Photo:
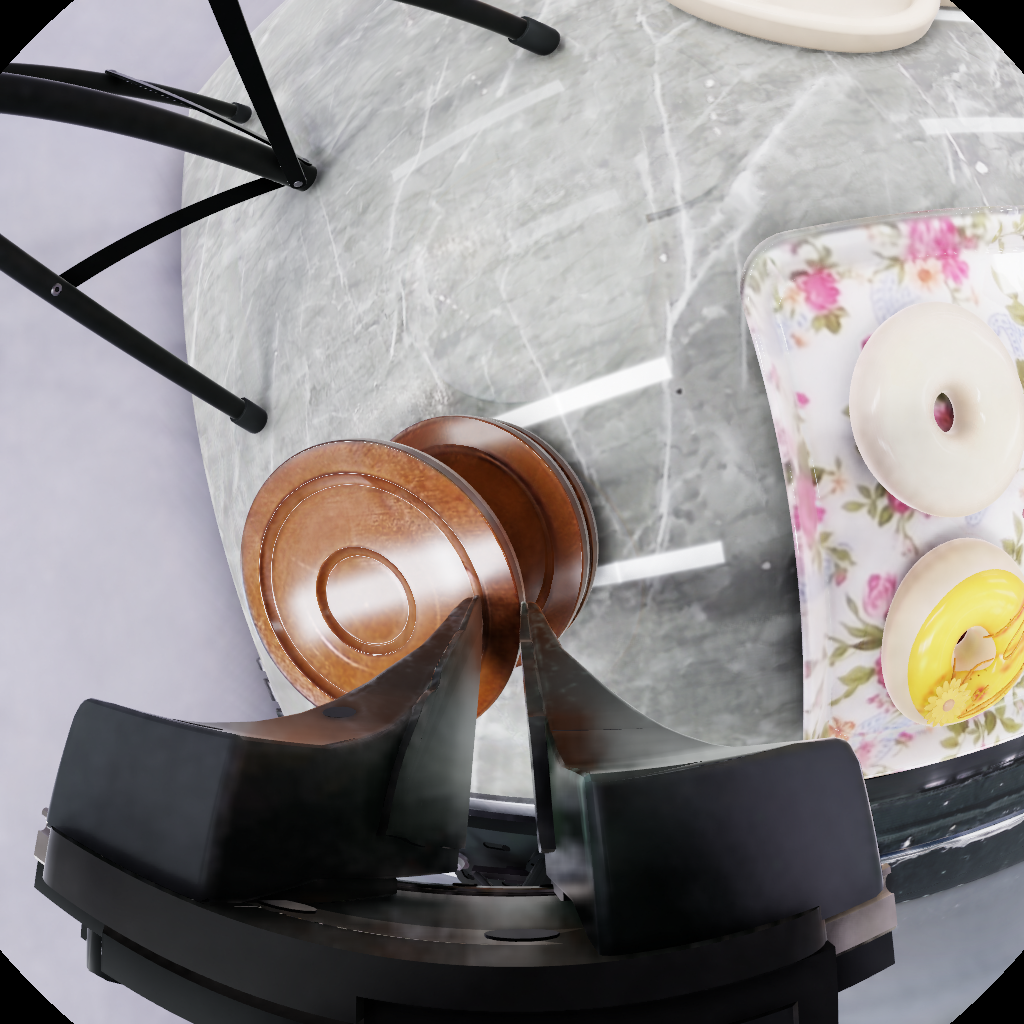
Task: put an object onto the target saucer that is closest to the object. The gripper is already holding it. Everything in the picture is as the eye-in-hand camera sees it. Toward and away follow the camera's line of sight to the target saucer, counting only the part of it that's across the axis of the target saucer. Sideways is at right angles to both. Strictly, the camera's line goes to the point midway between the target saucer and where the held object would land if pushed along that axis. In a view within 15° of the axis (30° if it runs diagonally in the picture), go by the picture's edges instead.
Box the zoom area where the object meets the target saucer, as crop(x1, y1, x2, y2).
crop(120, 330, 670, 880)
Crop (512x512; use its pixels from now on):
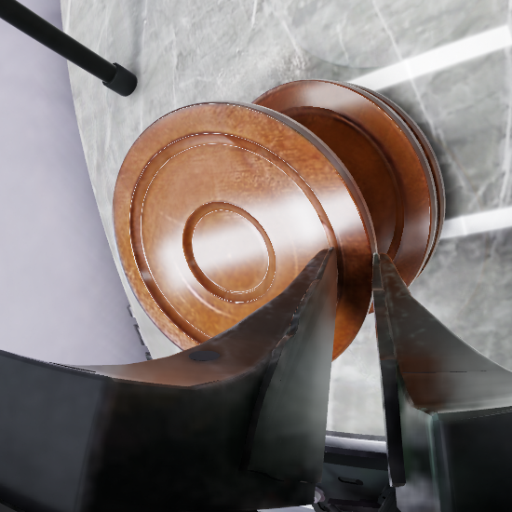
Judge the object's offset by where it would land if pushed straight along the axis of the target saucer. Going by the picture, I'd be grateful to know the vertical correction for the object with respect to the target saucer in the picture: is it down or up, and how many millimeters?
Up, 2.2 mm
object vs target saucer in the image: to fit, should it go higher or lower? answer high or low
high
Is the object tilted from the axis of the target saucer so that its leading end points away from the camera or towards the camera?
away
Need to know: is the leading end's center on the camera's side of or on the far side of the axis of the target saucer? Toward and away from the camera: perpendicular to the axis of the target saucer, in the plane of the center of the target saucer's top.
far side
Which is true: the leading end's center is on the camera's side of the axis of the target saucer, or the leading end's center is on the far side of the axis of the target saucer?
far side
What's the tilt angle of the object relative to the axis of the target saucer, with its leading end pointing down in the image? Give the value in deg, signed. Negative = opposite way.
-6
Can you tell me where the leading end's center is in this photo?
[236, 246]
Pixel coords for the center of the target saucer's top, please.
[309, 206]
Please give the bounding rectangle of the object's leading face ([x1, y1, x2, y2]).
[129, 101, 378, 365]
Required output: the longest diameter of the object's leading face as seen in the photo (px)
281 px
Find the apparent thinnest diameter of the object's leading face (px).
229 px
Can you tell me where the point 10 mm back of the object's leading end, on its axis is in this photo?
[224, 256]
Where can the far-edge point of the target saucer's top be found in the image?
[232, 243]
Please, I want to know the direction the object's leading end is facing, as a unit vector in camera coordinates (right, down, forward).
[0.21, -0.19, 0.96]
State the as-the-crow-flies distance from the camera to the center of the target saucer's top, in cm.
19.5 cm
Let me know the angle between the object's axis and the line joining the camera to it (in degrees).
36 degrees
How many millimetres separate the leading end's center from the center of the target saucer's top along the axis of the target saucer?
41.2 mm
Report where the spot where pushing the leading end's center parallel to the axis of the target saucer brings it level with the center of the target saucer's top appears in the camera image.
[295, 218]
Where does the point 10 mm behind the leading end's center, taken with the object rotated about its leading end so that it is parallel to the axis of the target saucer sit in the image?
[219, 255]
